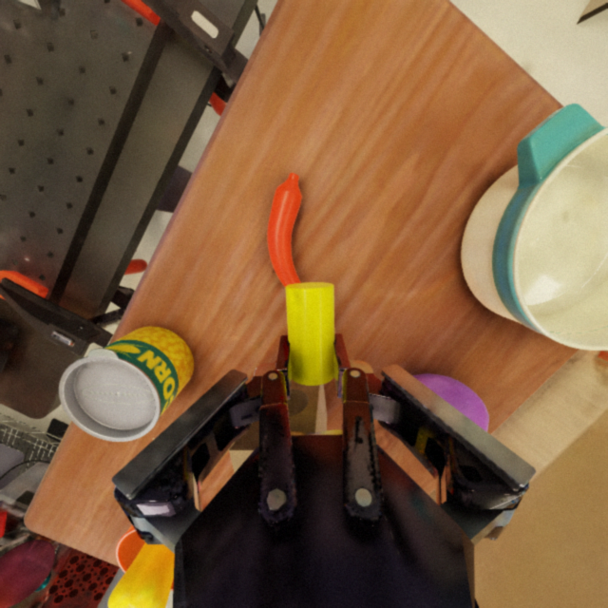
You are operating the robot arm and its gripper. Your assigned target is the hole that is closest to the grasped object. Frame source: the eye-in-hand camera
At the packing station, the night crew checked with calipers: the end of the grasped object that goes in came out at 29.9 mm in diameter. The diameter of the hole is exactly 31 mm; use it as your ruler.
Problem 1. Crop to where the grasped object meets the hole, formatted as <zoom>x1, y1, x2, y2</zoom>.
<zoom>200, 250, 390, 440</zoom>
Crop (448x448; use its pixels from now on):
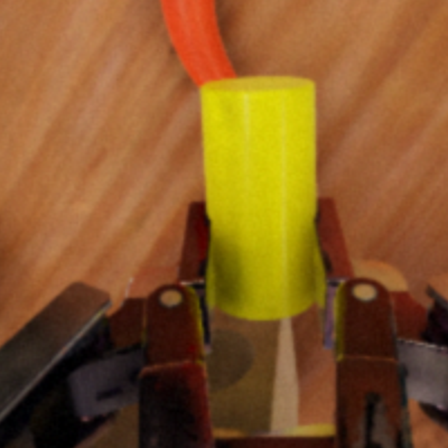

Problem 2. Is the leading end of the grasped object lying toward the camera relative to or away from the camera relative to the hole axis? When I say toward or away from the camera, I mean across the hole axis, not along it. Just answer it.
Toward

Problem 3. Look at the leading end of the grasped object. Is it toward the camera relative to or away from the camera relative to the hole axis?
Toward

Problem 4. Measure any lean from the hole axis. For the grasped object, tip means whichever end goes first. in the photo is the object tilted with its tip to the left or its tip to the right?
left

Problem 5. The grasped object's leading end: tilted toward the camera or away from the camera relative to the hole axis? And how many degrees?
3° toward

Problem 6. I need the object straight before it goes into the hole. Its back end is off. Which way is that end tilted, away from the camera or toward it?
Away from the camera.
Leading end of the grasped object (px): [264, 293]
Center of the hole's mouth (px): [203, 359]
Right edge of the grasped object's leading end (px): [316, 289]
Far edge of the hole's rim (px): [201, 329]
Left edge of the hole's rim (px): [151, 367]
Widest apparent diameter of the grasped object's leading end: 106 px
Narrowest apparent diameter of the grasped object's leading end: 51 px
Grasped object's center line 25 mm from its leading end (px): [261, 208]
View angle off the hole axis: 54°
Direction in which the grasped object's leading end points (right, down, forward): [0.04, 0.98, 0.20]
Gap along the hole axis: 0.022 m
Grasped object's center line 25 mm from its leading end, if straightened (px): [254, 211]
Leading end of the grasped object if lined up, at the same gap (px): [192, 294]
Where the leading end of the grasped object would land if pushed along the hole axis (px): [272, 360]
